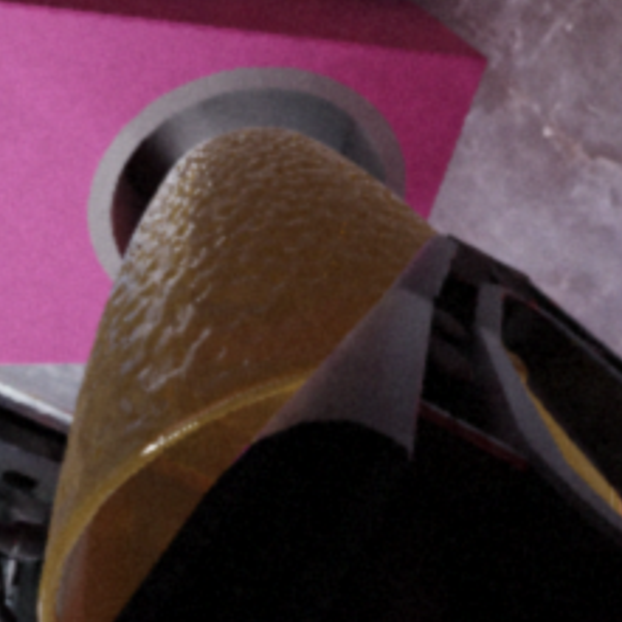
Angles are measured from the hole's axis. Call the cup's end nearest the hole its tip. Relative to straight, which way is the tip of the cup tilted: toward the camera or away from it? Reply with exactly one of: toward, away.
away

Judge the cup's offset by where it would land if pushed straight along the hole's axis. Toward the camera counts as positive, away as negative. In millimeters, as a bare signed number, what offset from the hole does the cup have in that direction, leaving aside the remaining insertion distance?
1.4

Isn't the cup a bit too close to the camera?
Yes

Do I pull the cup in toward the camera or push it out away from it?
Push it out away from the camera, 1.4 mm.
